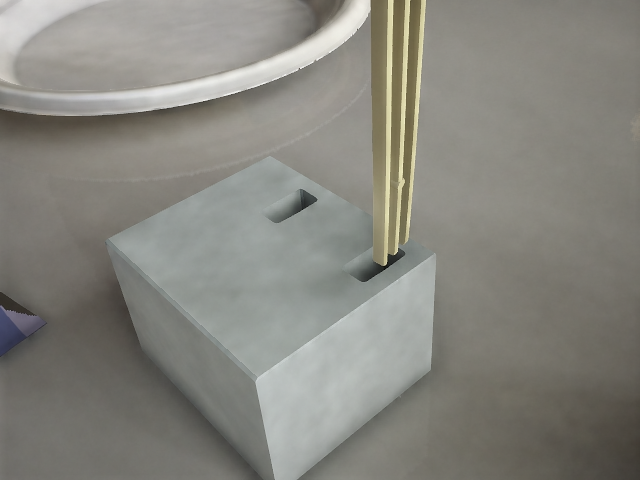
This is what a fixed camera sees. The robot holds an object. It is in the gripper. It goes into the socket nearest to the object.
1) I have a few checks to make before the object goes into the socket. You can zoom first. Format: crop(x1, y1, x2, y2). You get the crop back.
crop(310, 80, 570, 340)
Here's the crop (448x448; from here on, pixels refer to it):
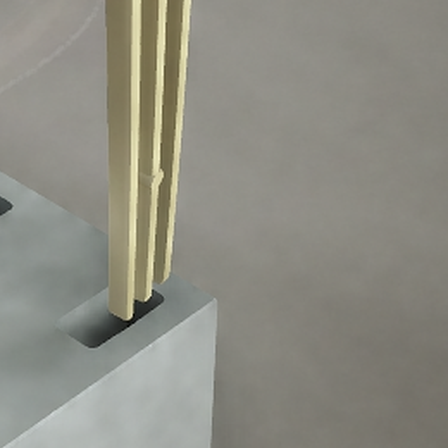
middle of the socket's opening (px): [111, 311]
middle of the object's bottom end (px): [139, 295]
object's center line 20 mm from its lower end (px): [144, 188]
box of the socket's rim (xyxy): [51, 273, 169, 351]
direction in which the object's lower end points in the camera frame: [0.05, 0.61, 0.79]
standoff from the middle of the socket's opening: 7.6 mm
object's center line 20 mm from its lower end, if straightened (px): [138, 163]
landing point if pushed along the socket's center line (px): [139, 339]
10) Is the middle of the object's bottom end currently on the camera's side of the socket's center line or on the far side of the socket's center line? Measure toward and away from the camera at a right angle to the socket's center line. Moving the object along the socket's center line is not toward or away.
camera's side
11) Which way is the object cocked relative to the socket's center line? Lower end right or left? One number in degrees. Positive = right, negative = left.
-2
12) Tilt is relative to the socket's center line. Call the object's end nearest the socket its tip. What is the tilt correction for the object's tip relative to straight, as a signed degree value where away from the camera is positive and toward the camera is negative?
-13°
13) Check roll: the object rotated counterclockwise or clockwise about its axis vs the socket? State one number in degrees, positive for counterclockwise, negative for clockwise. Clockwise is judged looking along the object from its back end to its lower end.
8
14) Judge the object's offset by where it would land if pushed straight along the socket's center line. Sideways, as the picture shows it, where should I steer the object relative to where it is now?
Further left
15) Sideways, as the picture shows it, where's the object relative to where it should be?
Too far right
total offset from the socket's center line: 6.8 mm
